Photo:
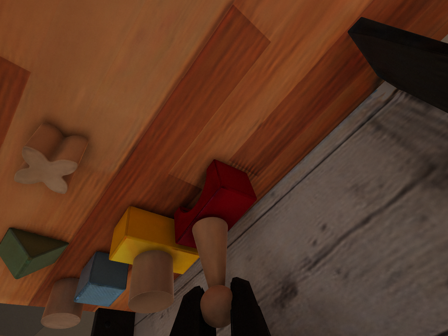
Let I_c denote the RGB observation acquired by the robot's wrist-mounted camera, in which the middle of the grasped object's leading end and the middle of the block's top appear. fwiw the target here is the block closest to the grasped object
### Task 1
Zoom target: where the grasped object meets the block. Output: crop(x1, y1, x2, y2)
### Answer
crop(120, 130, 320, 330)
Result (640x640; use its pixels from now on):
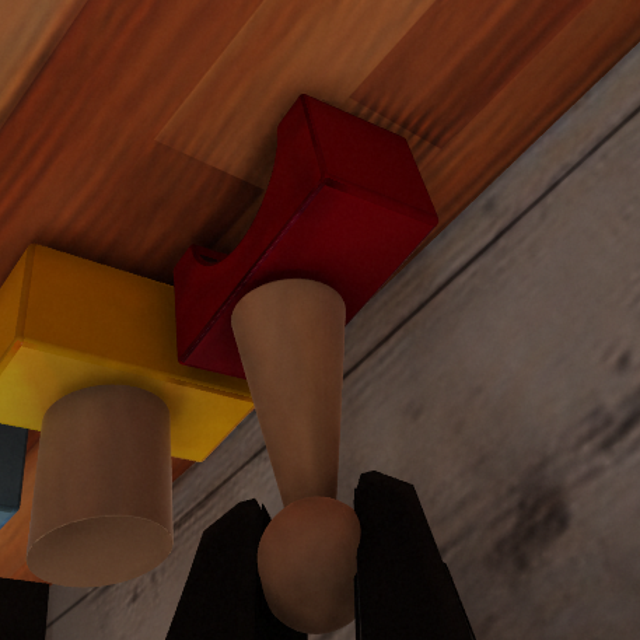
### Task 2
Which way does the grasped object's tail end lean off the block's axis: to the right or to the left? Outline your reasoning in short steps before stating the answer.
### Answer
Leading end at (288, 314)
50 mm back along its center line: (317, 561)
If it were straight, that would be at (333, 554)
The difference has a component of 17.4 px to the left
At about 6.11 px/mm, that's 17.4 / 6.11 = 2.8 mm
Its tail end leans asin(2.8 / 50) = 3° that way, so its leading end points to the right
Answer: left
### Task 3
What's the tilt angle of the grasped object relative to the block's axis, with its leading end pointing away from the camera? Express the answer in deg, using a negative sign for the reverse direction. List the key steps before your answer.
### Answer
Leading end at (288, 314)
50 mm back along its center line: (317, 561)
If it were straight, that would be at (333, 554)
The difference has a component of 3.2 px further from the camera
At about 2.72 px/mm, that's 3.2 / 2.72 = 1.2 mm
Its tail end leans asin(1.2 / 50) = 1° that way, so its leading end points nearer to the camera
Answer: -1
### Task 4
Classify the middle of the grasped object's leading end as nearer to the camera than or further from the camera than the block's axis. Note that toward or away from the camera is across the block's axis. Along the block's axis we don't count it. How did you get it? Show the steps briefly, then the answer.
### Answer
Leading end at (288, 314), block at (304, 297)
Gap along the axis ≈ 2.3 mm
Pushed straight on, it lands at (287, 306)
Its miss has a component of 4.8 px further from the camera
Scale that way ≈ 3.02 px/mm
Offset = 4.8 / 3.02 = 1.6 mm
Answer: further
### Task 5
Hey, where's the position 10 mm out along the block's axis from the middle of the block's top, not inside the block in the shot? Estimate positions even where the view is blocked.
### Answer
(312, 335)
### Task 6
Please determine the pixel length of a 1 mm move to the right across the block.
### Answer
4.7
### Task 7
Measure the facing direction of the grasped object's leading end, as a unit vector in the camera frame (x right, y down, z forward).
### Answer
[-0.14, -0.63, 0.76]
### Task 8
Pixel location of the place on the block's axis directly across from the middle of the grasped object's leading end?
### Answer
(306, 305)
